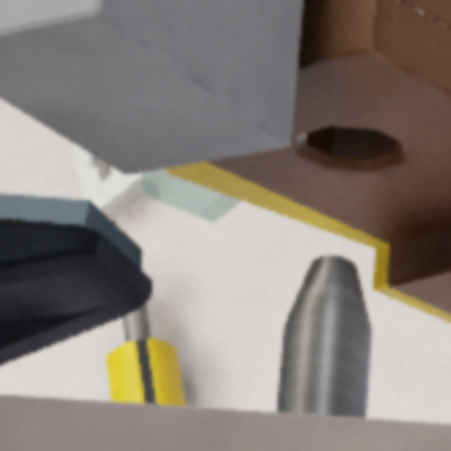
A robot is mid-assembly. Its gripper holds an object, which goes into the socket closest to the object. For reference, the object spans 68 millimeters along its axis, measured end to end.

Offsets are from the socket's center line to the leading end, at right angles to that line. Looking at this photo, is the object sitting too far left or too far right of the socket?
It's sitting too far left.

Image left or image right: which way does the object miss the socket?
Image left

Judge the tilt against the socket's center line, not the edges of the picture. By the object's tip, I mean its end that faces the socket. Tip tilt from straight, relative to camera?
8° away from the camera.

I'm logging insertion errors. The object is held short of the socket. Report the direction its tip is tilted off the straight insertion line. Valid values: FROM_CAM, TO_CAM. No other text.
FROM_CAM

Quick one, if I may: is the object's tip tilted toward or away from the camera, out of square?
Away
